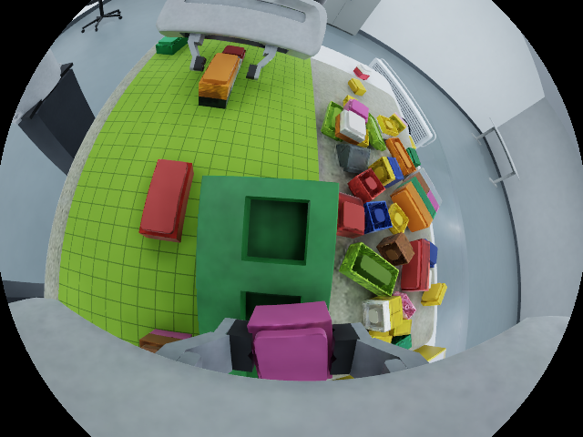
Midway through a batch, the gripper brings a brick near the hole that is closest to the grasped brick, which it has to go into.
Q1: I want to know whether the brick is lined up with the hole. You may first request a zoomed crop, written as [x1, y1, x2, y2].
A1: [220, 220, 390, 390]
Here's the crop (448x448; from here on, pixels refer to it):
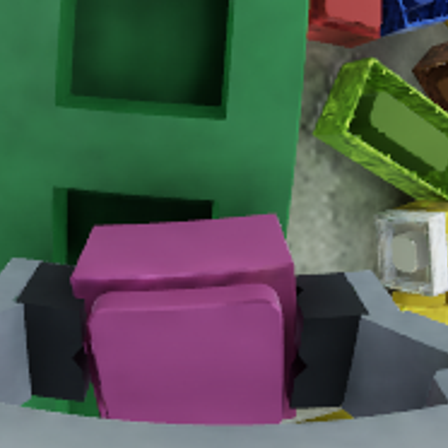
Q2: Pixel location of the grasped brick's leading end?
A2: (191, 297)
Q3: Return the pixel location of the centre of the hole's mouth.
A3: (131, 268)
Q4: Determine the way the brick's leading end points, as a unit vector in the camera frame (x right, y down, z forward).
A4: [0.01, 0.00, 1.00]
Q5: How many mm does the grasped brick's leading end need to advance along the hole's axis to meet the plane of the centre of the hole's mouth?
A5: 11 mm
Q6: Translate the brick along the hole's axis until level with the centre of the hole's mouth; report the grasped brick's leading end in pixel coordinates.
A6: (191, 270)
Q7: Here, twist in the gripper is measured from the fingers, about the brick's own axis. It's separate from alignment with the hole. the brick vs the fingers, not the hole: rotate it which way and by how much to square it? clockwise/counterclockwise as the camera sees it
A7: clockwise, 7.2°
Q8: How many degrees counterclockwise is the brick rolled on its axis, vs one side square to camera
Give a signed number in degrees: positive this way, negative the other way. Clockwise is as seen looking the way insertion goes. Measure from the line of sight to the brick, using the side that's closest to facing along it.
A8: 5.5
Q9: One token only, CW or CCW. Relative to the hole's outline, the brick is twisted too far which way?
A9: CCW
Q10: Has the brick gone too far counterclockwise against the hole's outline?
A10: Yes
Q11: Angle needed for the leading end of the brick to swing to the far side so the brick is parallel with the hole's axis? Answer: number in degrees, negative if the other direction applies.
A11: 1.6
